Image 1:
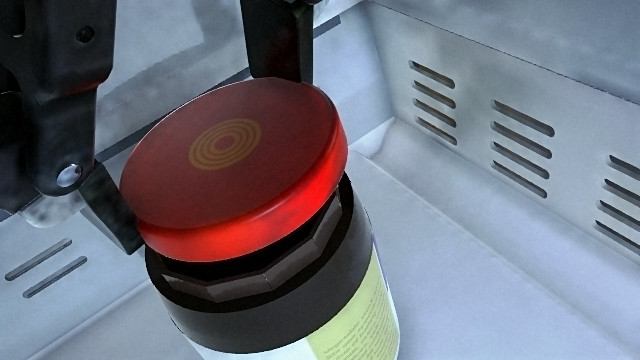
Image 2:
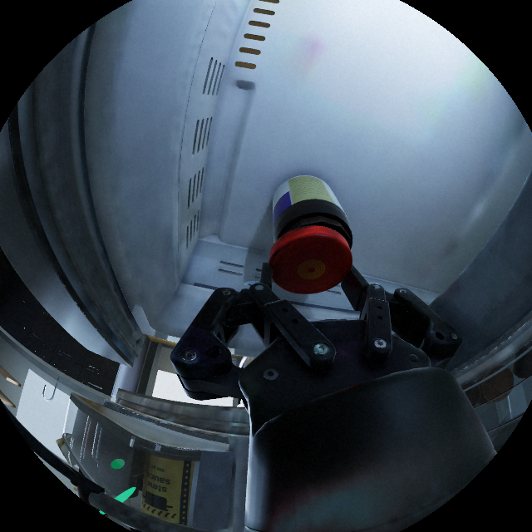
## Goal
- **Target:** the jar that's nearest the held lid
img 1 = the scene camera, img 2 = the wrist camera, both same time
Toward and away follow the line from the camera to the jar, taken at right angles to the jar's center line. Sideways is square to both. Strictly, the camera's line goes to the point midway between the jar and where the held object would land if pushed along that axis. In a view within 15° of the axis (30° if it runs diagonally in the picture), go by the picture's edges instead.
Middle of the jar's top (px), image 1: x=238, y=198
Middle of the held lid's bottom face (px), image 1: x=239, y=171
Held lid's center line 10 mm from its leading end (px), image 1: x=226, y=145
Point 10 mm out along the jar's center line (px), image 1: x=225, y=174
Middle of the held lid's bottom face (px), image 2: x=309, y=259
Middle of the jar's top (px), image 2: x=316, y=252
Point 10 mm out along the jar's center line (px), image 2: x=318, y=261
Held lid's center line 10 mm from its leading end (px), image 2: x=311, y=268
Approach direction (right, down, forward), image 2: [0.03, -0.70, 0.71]
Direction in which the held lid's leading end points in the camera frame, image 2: [0.02, -0.72, 0.69]
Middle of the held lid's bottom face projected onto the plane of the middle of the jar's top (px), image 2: x=308, y=255
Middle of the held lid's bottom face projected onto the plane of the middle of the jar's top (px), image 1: x=245, y=182
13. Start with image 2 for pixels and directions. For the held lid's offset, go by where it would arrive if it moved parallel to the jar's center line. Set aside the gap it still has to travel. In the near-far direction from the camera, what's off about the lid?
It's too far from the camera.
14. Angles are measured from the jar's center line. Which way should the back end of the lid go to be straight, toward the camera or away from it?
Toward the camera, by 2°.
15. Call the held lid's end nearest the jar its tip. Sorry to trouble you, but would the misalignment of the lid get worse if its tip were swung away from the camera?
No
